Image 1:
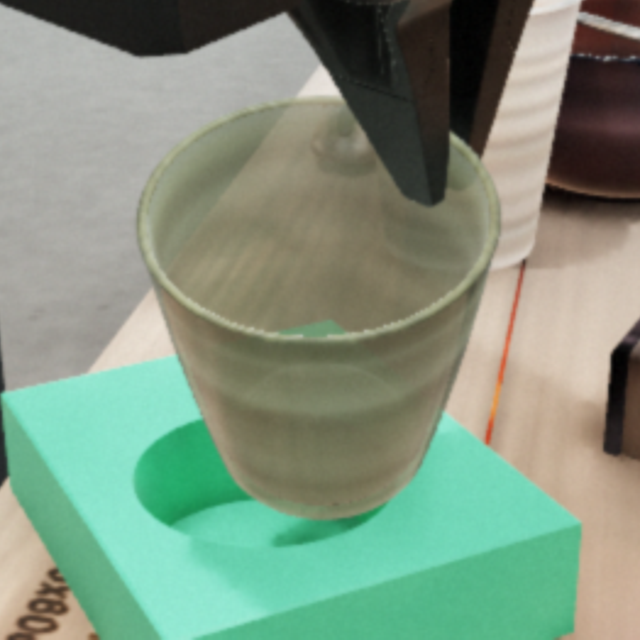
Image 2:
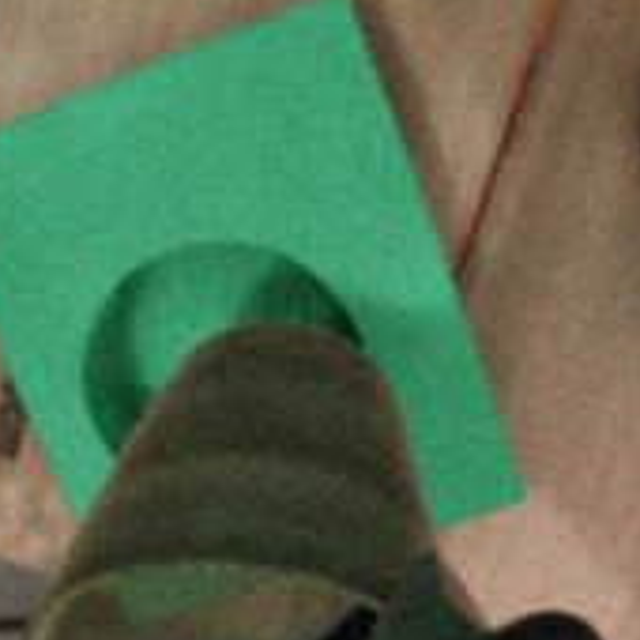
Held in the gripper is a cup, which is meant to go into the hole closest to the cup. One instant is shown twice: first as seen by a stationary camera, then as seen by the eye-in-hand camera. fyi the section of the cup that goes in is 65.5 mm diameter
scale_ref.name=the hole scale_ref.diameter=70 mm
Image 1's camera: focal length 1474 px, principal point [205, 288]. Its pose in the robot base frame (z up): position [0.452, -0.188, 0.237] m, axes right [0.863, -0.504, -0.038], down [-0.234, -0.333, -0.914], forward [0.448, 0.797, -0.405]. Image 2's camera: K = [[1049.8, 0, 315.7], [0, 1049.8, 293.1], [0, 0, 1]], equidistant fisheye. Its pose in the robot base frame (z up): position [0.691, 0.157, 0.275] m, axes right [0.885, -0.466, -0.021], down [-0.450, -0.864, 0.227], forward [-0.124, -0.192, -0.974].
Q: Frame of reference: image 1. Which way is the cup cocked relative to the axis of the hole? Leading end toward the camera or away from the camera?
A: Away
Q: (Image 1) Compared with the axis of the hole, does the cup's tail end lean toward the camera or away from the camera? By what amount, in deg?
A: Toward, 22°
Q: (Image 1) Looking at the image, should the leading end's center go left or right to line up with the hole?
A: Left
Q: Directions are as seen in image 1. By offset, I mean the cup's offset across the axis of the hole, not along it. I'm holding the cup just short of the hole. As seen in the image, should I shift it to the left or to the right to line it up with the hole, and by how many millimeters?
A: To the left, 15.4 mm
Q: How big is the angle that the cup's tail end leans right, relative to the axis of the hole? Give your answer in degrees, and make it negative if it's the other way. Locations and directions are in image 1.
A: -1
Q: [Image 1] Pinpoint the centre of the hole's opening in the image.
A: [264, 472]
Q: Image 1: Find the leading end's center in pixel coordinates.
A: [322, 438]
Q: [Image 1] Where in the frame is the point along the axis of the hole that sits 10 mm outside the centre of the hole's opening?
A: [263, 439]
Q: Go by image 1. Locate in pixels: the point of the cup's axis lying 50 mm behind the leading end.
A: [319, 306]
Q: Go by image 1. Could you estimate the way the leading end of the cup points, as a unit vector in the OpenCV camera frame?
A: [0.07, 0.70, 0.71]
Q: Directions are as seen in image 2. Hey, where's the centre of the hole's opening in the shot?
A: [223, 382]
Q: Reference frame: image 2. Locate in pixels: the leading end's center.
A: [283, 408]
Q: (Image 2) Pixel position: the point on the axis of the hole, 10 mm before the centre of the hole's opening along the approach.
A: [218, 396]
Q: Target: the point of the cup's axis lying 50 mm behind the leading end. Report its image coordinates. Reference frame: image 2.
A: [259, 573]
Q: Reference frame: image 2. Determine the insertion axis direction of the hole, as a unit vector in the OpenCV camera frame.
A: [0.02, -0.23, 0.97]
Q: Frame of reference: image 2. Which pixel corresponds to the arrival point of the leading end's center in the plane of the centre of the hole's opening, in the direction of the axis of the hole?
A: [285, 393]
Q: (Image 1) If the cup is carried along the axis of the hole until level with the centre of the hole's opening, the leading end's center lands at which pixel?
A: [322, 474]
